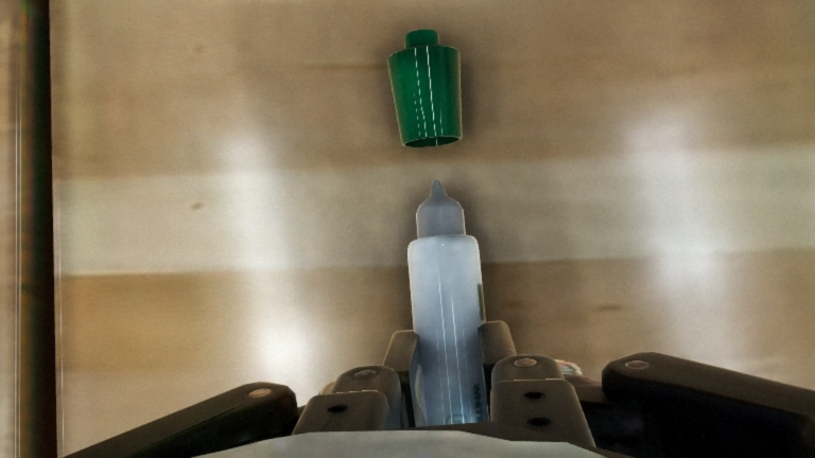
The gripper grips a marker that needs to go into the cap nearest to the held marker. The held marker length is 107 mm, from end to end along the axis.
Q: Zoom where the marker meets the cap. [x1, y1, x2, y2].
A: [280, 80, 530, 330]
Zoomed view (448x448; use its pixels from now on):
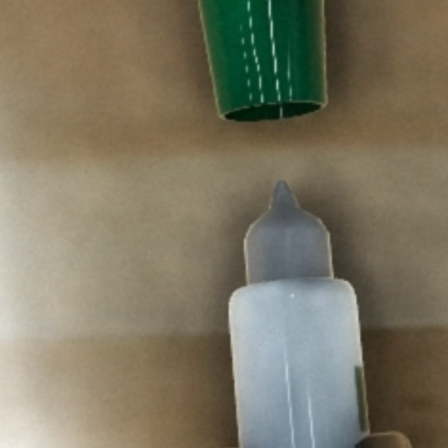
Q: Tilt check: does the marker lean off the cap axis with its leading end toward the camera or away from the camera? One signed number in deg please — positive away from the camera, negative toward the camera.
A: 7
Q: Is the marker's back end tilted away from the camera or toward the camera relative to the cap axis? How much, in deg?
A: toward, 7°
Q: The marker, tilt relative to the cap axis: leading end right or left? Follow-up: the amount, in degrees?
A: right, 1°
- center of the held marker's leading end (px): (281, 181)
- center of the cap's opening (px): (272, 111)
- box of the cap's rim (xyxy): [224, 102, 321, 120]
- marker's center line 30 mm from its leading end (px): (300, 394)
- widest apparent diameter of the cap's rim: 98 px
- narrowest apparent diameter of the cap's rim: 16 px
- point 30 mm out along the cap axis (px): (294, 326)
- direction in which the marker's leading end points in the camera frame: [-0.08, -0.98, 0.16]
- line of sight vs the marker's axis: 77°
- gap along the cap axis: 9.6 mm
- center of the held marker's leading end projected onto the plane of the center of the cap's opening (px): (274, 113)
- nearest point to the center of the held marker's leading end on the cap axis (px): (279, 179)
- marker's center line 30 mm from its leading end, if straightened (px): (303, 394)
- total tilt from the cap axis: 7°
